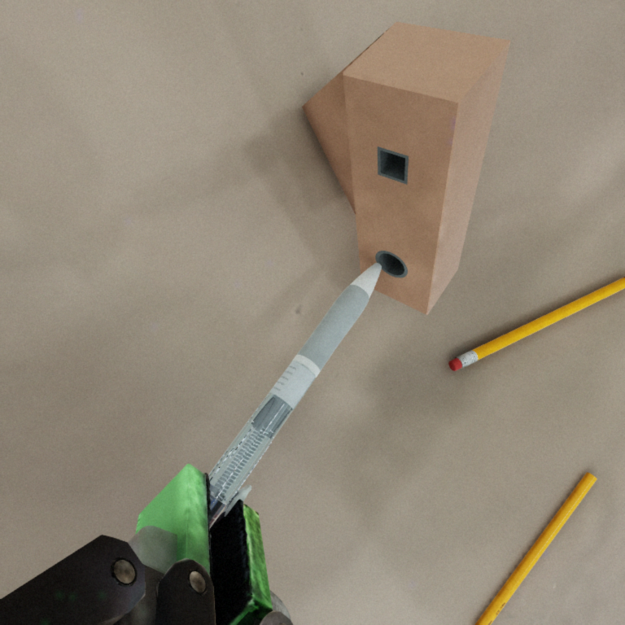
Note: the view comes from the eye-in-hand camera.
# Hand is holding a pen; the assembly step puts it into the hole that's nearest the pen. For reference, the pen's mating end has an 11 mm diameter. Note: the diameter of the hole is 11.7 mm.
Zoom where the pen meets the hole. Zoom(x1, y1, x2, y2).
zoom(310, 210, 440, 340)
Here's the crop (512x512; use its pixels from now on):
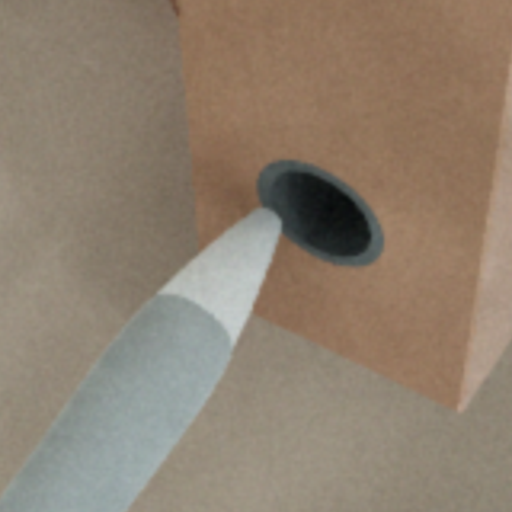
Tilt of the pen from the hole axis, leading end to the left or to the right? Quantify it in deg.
Left, 1.6°
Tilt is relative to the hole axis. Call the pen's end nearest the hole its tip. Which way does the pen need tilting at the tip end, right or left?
Right
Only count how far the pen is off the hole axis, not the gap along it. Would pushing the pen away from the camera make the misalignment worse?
Yes
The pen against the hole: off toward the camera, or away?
away
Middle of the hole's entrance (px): [319, 214]
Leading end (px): [268, 217]
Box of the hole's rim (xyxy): [268, 171, 371, 256]
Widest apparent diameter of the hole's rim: 117 px
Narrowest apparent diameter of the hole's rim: 63 px
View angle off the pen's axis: 58.1°
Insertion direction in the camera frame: [0.58, -0.73, 0.35]
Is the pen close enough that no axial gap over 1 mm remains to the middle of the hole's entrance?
Yes
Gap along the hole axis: 0.3 mm
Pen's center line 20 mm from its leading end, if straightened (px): [162, 356]
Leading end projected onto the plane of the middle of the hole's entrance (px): [270, 216]
